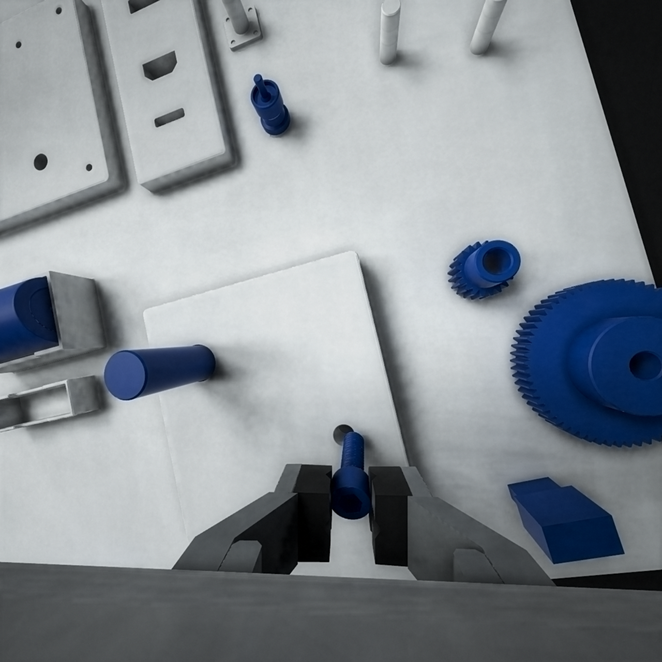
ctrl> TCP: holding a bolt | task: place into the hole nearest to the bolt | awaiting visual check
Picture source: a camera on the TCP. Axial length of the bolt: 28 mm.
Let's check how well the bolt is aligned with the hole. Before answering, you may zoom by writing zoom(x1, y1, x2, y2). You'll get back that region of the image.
zoom(280, 390, 400, 510)
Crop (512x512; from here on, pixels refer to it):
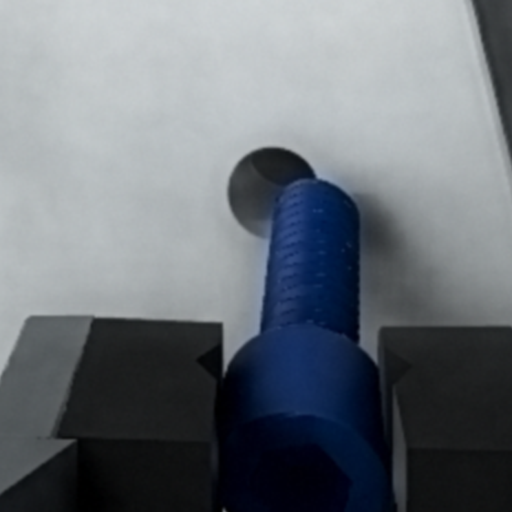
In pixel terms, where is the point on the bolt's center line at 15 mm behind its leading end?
[309, 336]
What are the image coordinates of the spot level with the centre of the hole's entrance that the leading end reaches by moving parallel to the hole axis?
[318, 200]
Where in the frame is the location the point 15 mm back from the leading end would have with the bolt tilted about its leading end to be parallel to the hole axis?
[305, 288]
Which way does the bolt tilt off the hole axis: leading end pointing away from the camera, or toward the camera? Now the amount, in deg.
15° toward
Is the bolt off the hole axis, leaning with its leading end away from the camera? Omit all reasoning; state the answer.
No
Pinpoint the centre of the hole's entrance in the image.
[274, 195]
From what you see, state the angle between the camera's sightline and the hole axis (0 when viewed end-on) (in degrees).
22
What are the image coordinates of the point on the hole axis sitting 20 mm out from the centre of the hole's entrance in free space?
[249, 293]
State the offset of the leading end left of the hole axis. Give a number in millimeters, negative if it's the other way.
-4.2
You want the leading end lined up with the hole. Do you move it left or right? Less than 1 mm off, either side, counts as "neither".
Left
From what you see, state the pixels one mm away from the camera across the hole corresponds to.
10.2
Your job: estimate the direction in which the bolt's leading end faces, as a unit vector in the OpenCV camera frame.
[0.13, -0.26, 0.96]
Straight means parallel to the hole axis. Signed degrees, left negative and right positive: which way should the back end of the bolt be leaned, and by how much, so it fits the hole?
-4°
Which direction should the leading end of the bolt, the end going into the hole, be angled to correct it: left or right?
right
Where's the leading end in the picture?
[316, 212]
